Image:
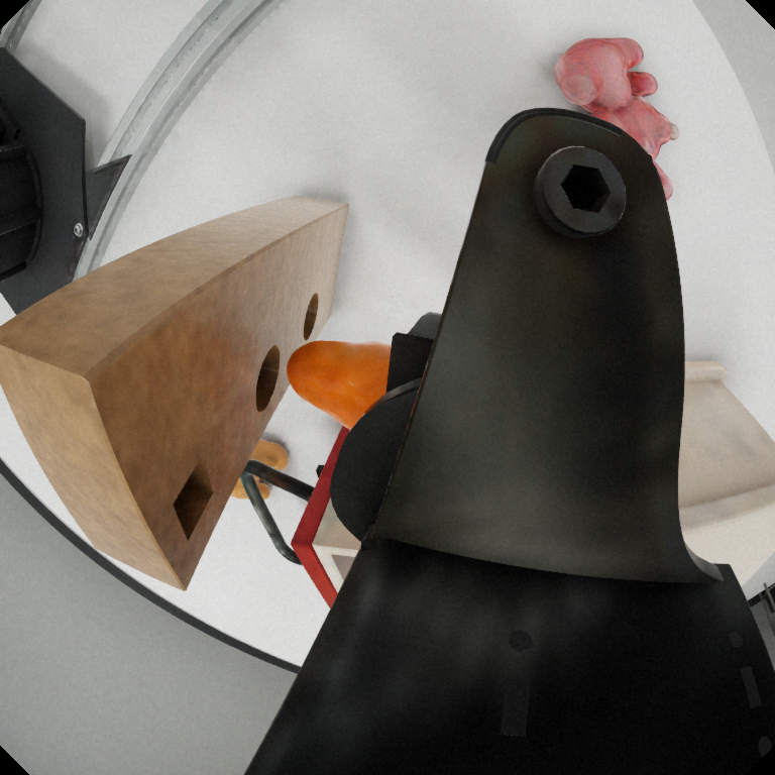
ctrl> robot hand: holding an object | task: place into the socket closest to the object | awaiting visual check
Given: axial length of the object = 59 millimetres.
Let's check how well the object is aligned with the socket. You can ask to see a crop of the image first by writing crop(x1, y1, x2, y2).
crop(240, 260, 450, 470)
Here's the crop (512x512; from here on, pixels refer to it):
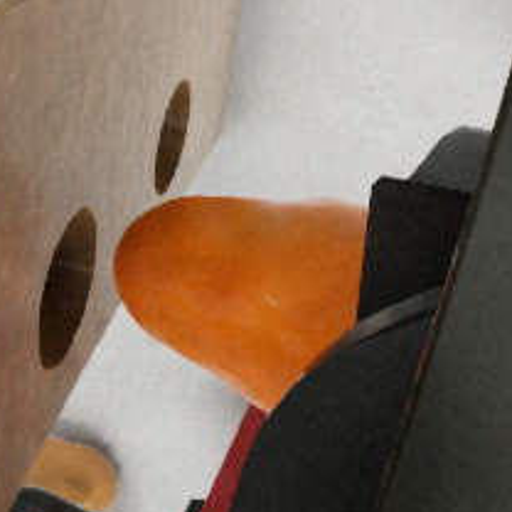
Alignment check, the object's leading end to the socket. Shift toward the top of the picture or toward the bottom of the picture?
down
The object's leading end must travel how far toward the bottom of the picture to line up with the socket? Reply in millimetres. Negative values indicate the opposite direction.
6
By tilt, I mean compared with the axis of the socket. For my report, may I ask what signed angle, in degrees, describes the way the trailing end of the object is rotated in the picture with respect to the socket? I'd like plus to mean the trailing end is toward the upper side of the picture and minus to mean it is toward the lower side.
-5°
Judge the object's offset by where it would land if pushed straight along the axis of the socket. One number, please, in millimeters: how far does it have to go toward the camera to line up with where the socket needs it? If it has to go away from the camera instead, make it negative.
-5 mm
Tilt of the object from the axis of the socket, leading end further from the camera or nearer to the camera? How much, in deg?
9 deg further
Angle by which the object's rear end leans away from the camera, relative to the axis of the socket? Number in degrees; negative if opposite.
-9
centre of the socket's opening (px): (68, 288)
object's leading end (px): (120, 249)
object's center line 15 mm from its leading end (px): (246, 291)
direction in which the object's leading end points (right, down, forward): [-0.94, -0.31, 0.12]
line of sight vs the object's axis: 67 deg
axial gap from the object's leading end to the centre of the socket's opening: 6 mm
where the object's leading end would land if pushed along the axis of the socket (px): (66, 236)
